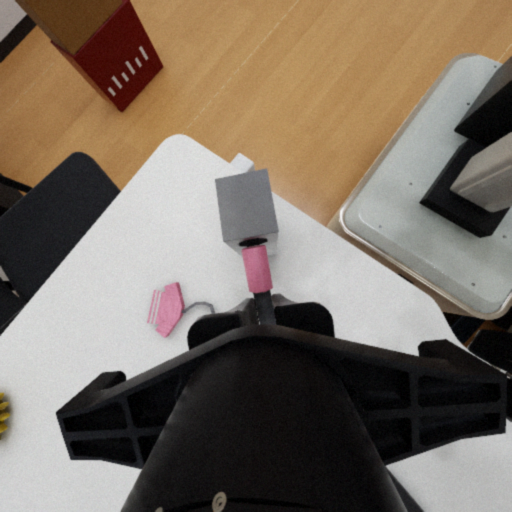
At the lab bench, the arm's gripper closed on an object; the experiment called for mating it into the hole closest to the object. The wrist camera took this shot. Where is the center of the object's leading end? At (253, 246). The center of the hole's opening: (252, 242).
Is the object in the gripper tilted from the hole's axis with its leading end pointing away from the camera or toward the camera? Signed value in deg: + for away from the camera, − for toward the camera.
-16
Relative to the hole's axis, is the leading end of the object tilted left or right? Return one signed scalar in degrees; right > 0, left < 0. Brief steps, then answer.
Leading end at (253, 246)
50 mm back along its center line: (264, 306)
If it were straight, that would be at (264, 312)
The difference has a component of 1.6 px right
At about 1.29 px/mm, that's 1.6 / 1.29 = 1.2 mm
Its back end leans asin(1.2 / 50) = 1° that way, so its leading end points left
Answer: -1
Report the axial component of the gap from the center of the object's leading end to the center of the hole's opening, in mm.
4.5
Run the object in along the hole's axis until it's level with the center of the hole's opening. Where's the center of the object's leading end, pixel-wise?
(252, 241)
